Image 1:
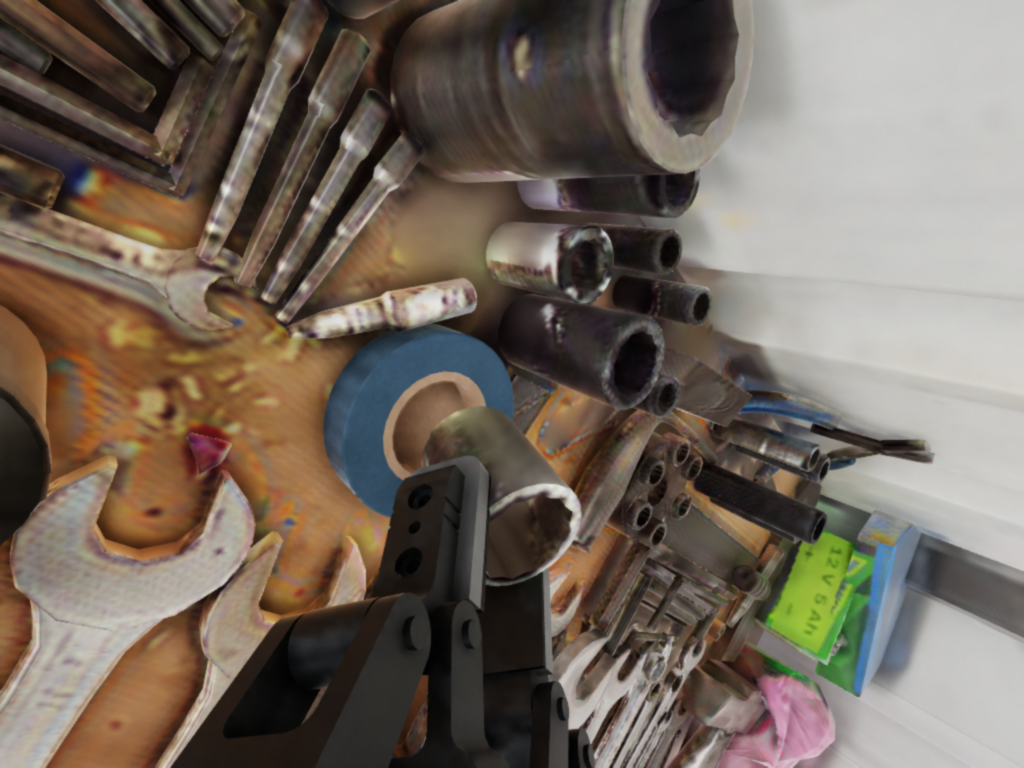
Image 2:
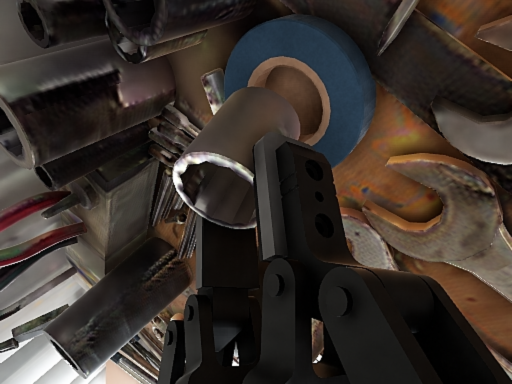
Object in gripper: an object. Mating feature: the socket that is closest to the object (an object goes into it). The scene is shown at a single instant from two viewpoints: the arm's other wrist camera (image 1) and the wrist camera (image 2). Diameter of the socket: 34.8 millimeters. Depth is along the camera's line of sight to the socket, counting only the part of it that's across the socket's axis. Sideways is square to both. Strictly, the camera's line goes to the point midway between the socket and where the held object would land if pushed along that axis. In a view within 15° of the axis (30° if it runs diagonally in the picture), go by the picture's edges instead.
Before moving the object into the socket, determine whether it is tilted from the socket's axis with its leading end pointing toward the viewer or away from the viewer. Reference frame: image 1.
away
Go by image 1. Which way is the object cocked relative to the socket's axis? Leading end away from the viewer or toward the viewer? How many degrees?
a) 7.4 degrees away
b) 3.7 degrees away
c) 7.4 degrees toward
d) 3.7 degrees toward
b
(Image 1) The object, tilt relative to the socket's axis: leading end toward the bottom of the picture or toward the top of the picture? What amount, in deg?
up, 16.5 degrees
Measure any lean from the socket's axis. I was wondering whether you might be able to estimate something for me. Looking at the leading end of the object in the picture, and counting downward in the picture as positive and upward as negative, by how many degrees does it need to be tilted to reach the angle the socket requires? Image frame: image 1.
+16.5°
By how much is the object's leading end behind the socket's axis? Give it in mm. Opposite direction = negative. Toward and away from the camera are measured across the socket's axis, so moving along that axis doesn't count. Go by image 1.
-0.6
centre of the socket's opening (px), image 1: (438, 429)
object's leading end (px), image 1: (469, 449)
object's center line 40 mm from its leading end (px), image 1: (525, 537)
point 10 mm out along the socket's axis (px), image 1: (454, 439)
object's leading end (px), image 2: (260, 124)
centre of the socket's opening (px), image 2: (285, 106)
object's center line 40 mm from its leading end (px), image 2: (220, 194)
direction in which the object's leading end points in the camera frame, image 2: [0.34, -0.70, 0.63]
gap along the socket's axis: 19.5 mm
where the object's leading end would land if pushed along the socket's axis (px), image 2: (284, 107)
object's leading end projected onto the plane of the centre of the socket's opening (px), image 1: (437, 429)
